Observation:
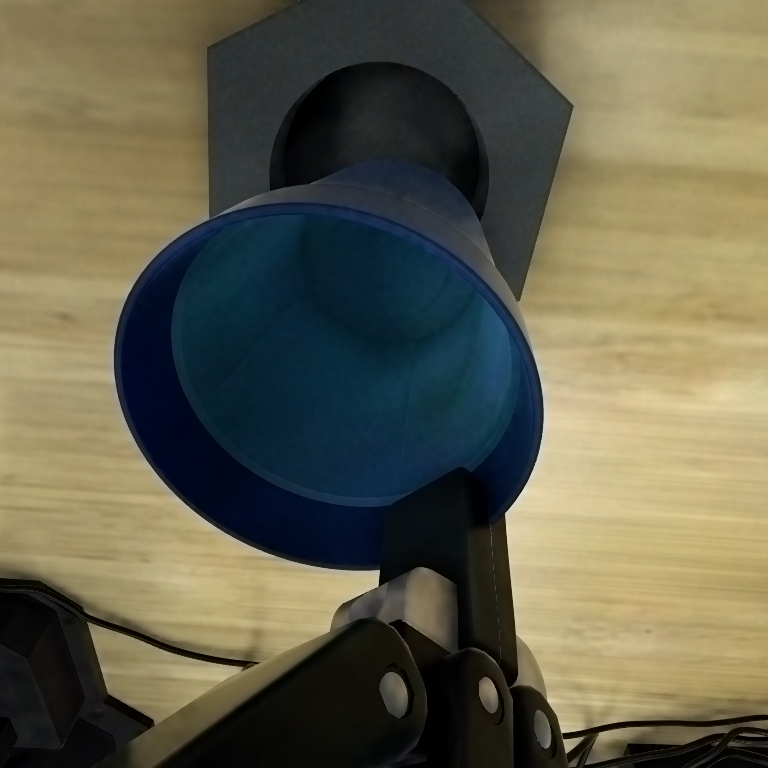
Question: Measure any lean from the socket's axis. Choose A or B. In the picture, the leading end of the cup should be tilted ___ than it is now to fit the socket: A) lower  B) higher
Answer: A

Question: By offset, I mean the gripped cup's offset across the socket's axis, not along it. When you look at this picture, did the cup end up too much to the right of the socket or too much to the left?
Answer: right

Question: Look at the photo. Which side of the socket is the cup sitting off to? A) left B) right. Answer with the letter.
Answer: B

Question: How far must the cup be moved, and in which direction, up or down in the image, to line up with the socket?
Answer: 18.7 mm up

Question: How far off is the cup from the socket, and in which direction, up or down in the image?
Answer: 18.7 mm down

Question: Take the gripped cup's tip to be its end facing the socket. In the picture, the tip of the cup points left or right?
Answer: right
